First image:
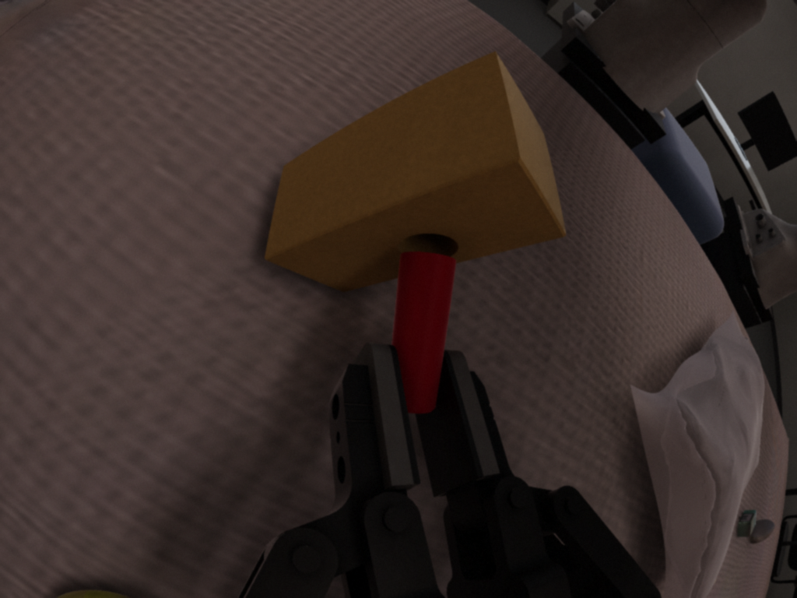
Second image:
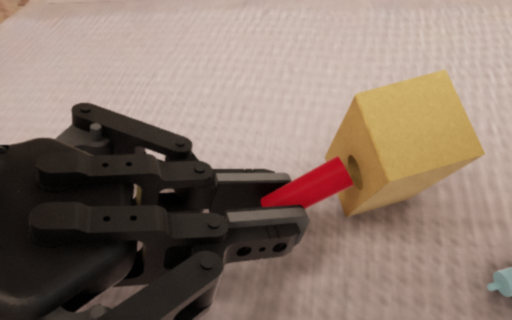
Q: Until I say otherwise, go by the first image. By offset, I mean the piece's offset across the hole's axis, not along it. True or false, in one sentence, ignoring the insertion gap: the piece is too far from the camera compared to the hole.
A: False, it is not too far from the camera.
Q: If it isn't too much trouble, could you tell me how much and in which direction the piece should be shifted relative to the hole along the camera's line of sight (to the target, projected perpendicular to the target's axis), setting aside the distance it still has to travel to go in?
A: 2.3 mm away from the camera
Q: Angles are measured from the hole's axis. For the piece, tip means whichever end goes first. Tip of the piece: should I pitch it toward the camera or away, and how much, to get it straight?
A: Away, 15.3°
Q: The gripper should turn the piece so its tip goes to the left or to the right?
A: So the tip goes to the left.
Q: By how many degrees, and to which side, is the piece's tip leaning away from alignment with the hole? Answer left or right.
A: 6.4 degrees, right
